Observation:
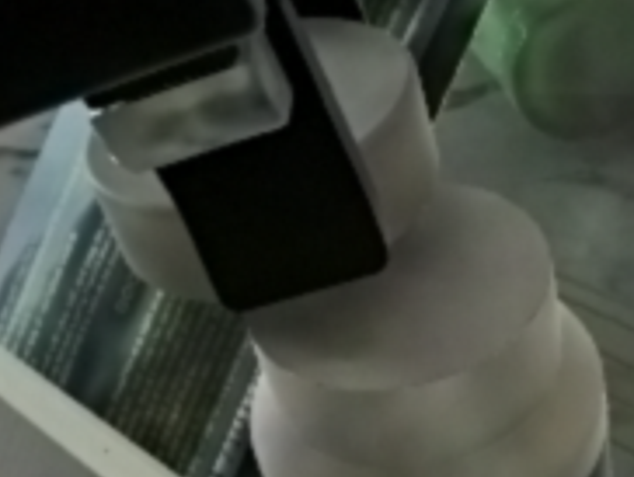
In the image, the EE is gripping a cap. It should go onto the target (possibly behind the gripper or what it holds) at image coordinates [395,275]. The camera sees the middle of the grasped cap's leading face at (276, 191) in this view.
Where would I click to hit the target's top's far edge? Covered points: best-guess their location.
(365, 189)

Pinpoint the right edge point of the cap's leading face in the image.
(435, 143)

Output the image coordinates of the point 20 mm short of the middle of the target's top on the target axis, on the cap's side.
(362, 149)

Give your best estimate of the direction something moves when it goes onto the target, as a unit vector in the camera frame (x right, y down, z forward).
[0.31, 0.69, 0.65]

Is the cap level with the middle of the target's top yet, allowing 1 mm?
no

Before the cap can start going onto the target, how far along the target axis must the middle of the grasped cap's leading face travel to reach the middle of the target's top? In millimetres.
4.3 mm

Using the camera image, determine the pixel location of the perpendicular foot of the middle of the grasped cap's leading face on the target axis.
(388, 250)

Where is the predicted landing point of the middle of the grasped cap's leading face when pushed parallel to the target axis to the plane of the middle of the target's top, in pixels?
(284, 215)

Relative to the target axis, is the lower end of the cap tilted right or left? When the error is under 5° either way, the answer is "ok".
ok

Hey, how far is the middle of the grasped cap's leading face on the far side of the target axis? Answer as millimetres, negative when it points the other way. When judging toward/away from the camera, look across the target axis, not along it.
20.0

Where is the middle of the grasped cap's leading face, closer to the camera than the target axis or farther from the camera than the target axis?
farther

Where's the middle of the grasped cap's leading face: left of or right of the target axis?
left

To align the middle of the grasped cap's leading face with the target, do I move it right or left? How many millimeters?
right, 12.2 mm

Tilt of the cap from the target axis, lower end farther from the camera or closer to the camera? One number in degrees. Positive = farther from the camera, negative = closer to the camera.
-1

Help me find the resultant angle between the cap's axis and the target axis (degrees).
1°
